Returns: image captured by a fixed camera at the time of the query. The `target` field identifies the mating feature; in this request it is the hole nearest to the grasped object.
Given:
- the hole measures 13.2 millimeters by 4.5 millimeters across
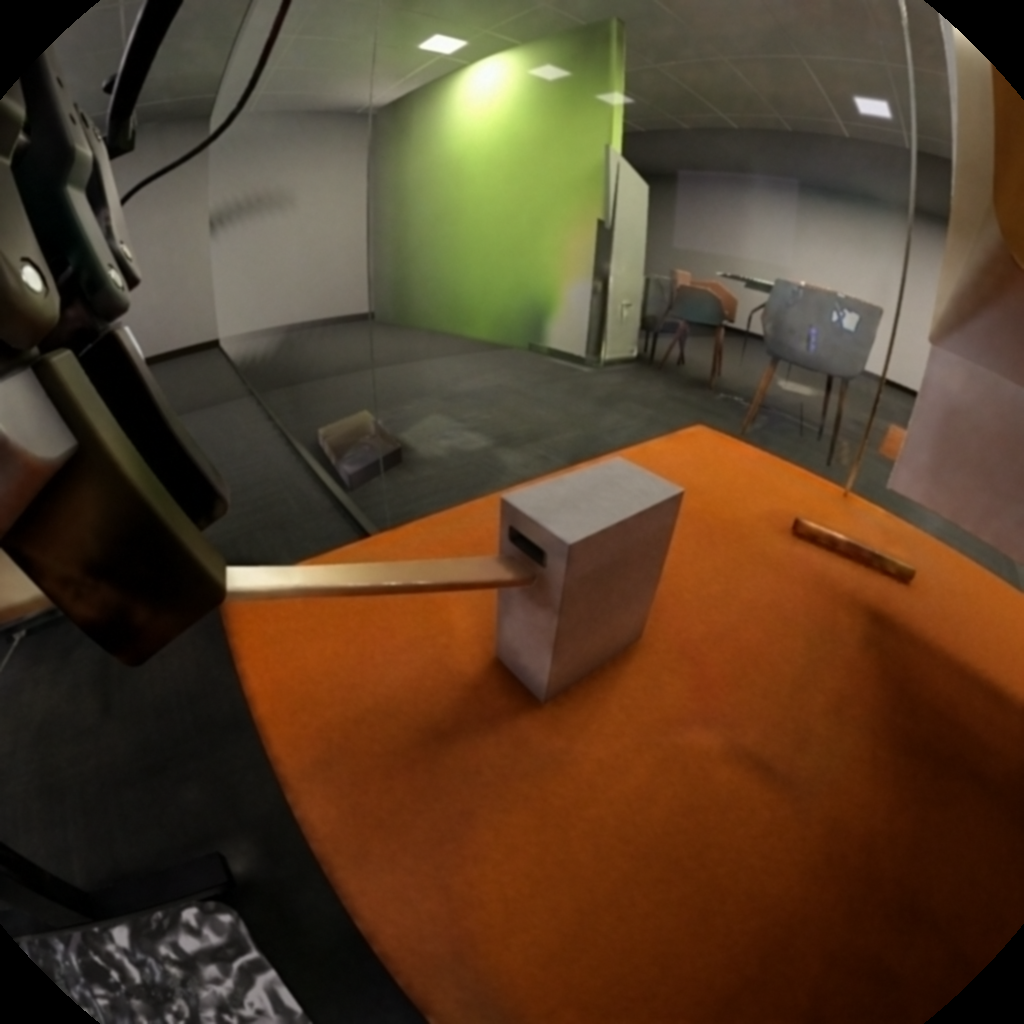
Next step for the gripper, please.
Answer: Tilt the grasped object's rear end 14 degrees down in the image and 16 degrees farther from the camera, pivoting on its leading end. Move the grasped object 5 mm up in the image and 2 mm closer to the camera. Then slide it straight in.

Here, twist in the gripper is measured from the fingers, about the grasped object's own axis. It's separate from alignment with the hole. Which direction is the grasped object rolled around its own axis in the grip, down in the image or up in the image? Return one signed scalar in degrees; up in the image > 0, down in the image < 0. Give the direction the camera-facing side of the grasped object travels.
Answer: 1
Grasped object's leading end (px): [526, 569]
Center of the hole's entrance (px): [527, 546]
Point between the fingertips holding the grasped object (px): [181, 569]
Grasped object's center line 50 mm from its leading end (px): [343, 580]
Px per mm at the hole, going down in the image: 3.9
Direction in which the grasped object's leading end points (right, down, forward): [0.71, 0.04, 0.70]
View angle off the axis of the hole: 57 degrees
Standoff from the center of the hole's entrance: 2 mm
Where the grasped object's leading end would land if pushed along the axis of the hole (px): [531, 566]
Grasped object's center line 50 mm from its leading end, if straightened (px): [344, 648]
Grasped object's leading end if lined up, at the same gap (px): [520, 548]
